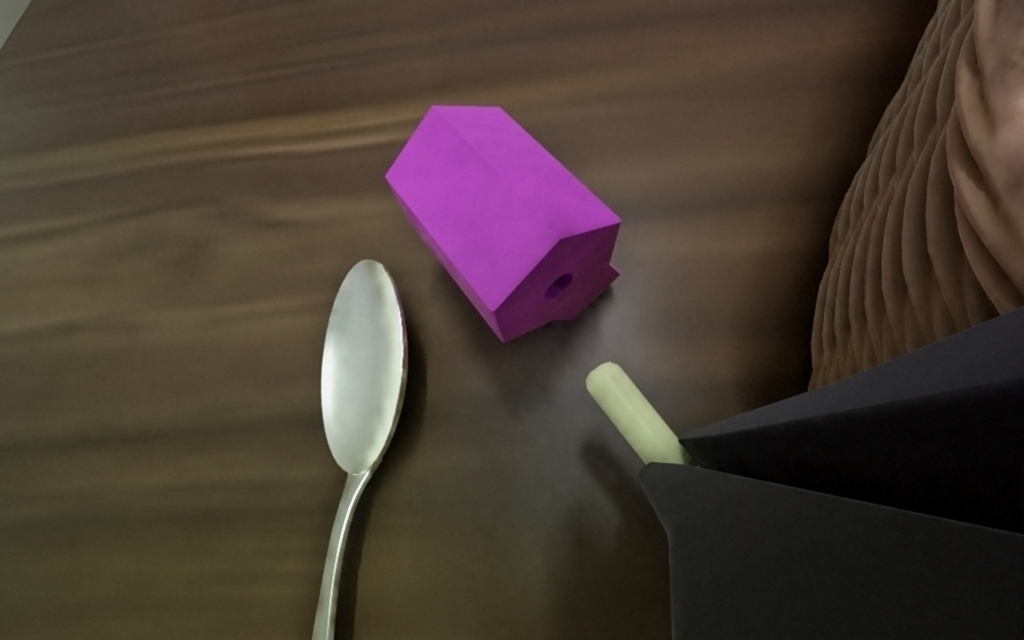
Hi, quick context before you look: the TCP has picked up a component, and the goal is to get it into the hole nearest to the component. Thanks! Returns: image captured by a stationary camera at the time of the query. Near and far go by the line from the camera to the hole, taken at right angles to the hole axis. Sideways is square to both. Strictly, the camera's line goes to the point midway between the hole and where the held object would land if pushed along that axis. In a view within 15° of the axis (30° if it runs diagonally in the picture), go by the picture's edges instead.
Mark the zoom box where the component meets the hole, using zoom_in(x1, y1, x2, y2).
zoom_in(440, 220, 690, 470)
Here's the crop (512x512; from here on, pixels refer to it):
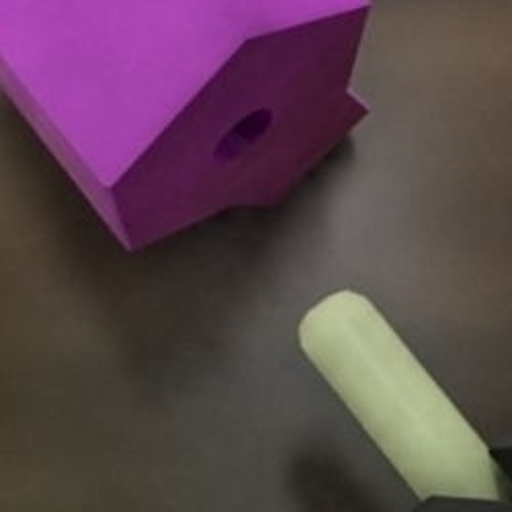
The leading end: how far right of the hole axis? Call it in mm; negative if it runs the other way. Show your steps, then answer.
Leading end at [319, 304], hole at [242, 136]
Gap along the axis ≈ 18.2 mm
Pushed straight in, it lands at [197, 162]
Its miss has a component of 51.3 px left
Scale that way ≈ 10.01 px/mm
Offset = 51.3 / 10.01 = 5.1 mm
So: -5.1
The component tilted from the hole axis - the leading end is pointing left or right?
right
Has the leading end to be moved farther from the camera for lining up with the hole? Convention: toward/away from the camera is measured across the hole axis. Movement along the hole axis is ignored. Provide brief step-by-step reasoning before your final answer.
Leading end at [319, 304], hole at [242, 136]
Gap along the axis ≈ 18.2 mm
Pushed straight in, it lands at [197, 162]
Its miss has a component of 10.7 px closer to the camera
Scale that way ≈ 3.47 px/mm
Offset = 10.7 / 3.47 = 3.1 mm
So: yes
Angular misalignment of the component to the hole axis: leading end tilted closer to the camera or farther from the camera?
closer
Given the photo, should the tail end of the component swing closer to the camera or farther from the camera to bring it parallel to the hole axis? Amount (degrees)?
closer, 5°
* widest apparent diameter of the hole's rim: 79 px
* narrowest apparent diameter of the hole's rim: 27 px
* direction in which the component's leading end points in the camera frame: [-0.58, -0.77, 0.27]
